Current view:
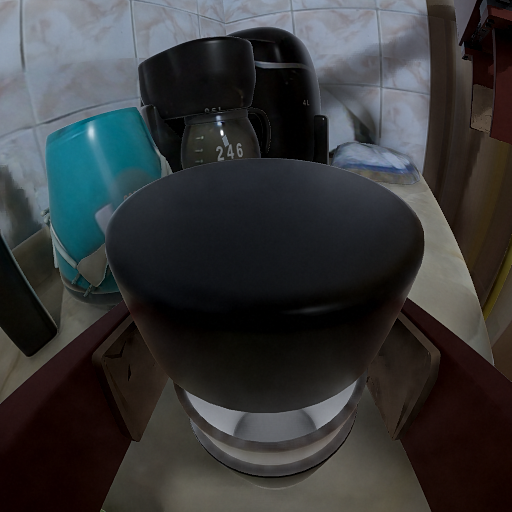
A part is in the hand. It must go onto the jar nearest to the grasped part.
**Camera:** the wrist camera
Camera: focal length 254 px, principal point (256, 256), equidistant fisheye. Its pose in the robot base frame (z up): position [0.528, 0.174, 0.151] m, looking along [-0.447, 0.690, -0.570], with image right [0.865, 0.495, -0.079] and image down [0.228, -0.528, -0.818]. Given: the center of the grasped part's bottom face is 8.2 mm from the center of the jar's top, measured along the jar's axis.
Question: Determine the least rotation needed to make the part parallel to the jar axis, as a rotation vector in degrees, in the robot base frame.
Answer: [1, -3, 0]
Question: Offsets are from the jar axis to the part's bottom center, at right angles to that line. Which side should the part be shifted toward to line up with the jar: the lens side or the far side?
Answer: the lens side
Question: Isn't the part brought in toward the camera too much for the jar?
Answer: No
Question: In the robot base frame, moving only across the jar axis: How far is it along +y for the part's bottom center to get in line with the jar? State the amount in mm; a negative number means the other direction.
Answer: -7.1
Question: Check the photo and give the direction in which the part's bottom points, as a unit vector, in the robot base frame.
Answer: [-0.06, -0.03, -1.00]
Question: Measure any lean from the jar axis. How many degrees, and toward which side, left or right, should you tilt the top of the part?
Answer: 3.7 degrees, left
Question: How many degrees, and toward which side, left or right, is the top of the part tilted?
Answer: 3.7 degrees, right
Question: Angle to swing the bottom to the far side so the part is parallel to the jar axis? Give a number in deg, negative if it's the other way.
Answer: -0.5
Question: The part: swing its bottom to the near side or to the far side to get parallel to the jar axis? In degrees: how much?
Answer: Near side, 0.5 deg
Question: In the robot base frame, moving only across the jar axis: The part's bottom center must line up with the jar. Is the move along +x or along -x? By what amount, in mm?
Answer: +x, 4.4 mm
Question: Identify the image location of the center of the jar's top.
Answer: (268, 351)
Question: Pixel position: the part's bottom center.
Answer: (264, 296)
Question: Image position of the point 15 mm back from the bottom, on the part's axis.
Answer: (264, 233)
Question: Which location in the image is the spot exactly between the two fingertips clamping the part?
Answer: (265, 312)
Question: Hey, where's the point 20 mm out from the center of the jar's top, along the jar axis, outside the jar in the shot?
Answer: (263, 278)
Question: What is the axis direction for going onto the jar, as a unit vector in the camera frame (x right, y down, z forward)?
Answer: [0.08, 0.82, 0.57]
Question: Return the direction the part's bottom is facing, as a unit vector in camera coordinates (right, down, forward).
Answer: [0.01, 0.82, 0.58]
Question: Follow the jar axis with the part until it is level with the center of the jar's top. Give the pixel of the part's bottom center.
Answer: (266, 321)
